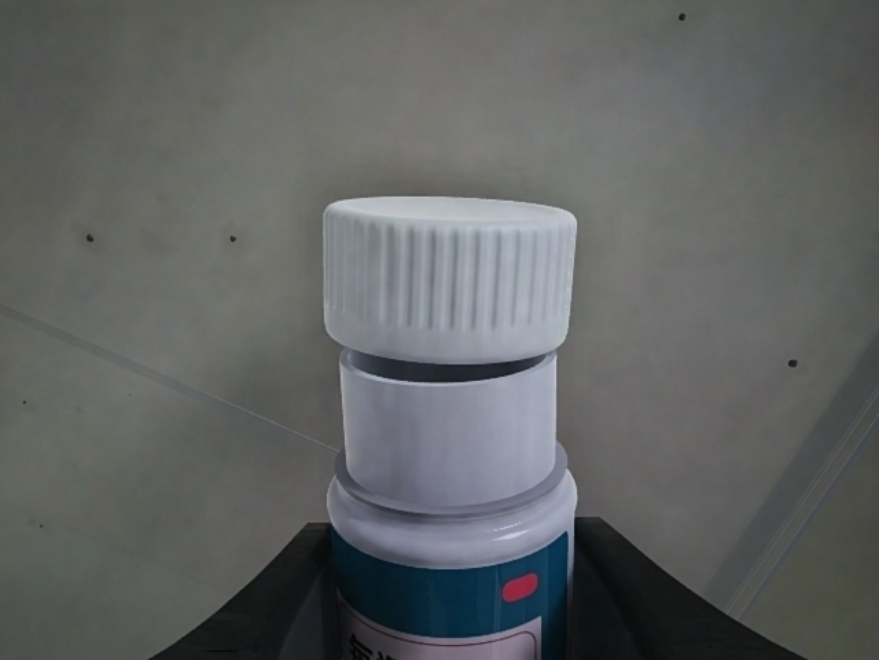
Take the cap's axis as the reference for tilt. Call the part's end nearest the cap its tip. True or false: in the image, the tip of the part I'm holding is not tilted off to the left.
False
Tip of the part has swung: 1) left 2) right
1
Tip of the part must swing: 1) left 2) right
2
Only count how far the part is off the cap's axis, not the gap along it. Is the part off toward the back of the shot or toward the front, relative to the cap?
Toward the front
